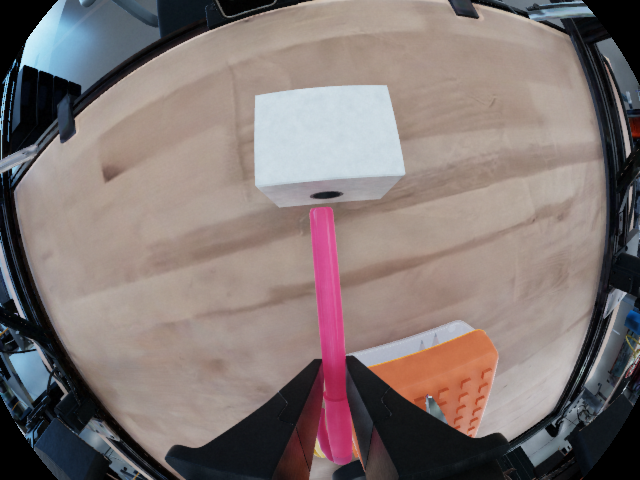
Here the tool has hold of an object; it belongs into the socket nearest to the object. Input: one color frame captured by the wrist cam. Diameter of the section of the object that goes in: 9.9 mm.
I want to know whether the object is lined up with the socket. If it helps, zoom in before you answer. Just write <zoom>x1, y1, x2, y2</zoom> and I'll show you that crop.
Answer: <zoom>240, 150, 390, 300</zoom>
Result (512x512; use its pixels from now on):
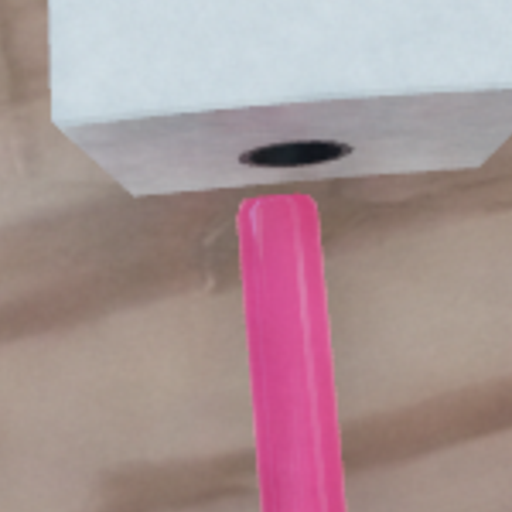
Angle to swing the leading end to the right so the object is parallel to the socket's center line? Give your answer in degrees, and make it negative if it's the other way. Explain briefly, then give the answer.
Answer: Leading end at (276, 198)
30 mm back along its center line: (298, 451)
If it were straight, that would be at (297, 454)
The difference has a component of 1.0 px to the right
At about 8.49 px/mm, that's 1.0 / 8.49 = 0.1 mm
Its rear end leans asin(0.1 / 30) = 0° that way
Answer: 0
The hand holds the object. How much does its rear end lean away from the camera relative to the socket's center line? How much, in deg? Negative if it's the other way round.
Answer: 4
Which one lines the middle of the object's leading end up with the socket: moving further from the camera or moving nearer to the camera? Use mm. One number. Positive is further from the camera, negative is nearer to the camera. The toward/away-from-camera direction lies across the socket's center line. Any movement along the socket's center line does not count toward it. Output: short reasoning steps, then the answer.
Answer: Leading end at (276, 198), socket at (295, 154)
Gap along the axis ≈ 6.5 mm
Pushed straight in, it lands at (271, 145)
Its miss has a component of 11.5 px nearer to the camera
Scale that way ≈ 1.87 px/mm
Offset = 11.5 / 1.87 = 6.1 mm
Answer: 6.1
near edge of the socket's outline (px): (295, 143)
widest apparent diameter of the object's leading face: 81 px
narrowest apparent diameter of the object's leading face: 9 px
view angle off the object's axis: 84°
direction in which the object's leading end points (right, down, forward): [-0.09, -1.00, -0.02]
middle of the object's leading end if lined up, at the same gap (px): (300, 205)
